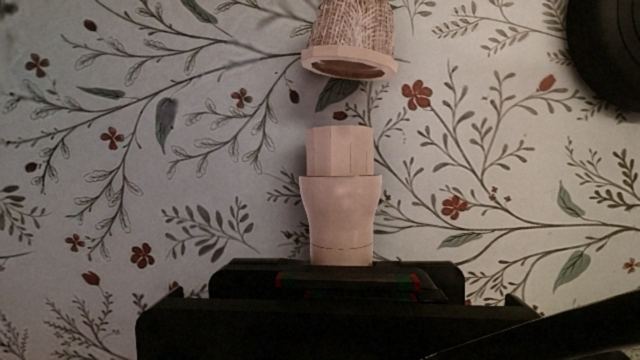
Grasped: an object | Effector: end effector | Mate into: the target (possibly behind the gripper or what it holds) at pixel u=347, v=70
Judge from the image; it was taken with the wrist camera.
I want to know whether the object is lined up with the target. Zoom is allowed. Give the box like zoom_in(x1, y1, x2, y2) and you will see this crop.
zoom_in(160, 0, 520, 360)
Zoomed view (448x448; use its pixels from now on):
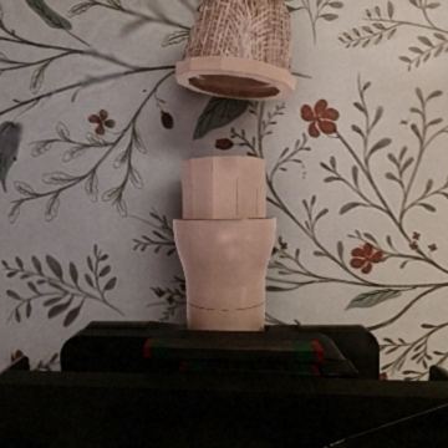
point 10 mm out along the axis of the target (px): (230, 111)
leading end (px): (223, 162)
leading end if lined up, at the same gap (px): (222, 162)
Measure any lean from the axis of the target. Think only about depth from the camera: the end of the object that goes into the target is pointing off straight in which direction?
Away from the camera
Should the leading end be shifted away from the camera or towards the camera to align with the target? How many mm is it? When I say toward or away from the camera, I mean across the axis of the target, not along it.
Unclear from this view: somewhere between 5.0 mm towards and 6.0 mm away. A closer look or another angle would help.
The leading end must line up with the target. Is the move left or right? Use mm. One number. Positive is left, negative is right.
0.1
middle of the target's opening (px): (233, 87)
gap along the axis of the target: 31.9 mm
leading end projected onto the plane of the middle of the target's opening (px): (233, 87)
